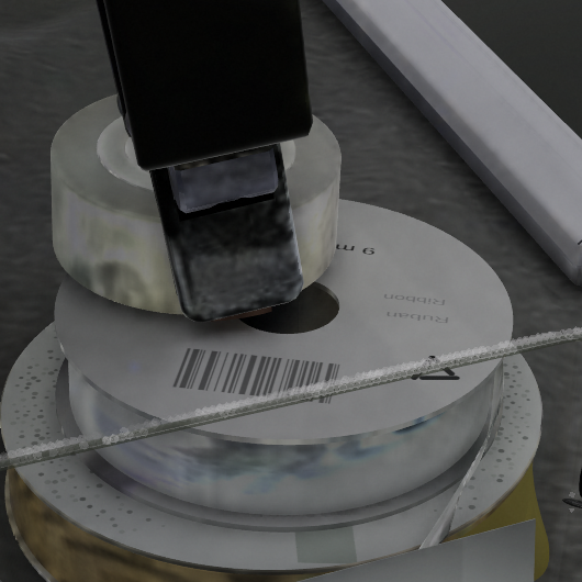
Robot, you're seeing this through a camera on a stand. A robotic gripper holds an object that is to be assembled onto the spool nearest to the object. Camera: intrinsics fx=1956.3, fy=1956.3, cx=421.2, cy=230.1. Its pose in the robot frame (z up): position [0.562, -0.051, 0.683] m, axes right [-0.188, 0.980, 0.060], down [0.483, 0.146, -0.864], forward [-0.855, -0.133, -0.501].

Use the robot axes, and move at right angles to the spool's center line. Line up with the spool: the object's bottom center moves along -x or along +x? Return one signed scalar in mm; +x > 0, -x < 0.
15
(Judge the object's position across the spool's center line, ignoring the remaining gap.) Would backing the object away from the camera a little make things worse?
Yes
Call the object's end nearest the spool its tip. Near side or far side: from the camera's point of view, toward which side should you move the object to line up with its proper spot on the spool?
Near side
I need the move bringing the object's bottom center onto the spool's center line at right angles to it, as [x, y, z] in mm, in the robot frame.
[15.1, 21.2, 0.0]
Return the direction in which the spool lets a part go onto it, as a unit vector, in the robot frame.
[0.00, 0.00, -1.00]
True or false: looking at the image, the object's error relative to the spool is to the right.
False
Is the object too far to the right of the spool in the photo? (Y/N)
N
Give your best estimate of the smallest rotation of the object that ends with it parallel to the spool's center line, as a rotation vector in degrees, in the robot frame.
[1, 0, 0]
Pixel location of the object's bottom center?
[196, 241]
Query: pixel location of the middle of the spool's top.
[285, 303]
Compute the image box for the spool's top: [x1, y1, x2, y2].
[54, 193, 512, 438]
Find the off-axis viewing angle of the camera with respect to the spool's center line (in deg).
58
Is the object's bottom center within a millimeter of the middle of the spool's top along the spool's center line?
yes
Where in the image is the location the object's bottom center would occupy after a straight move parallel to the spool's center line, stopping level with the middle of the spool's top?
[196, 245]
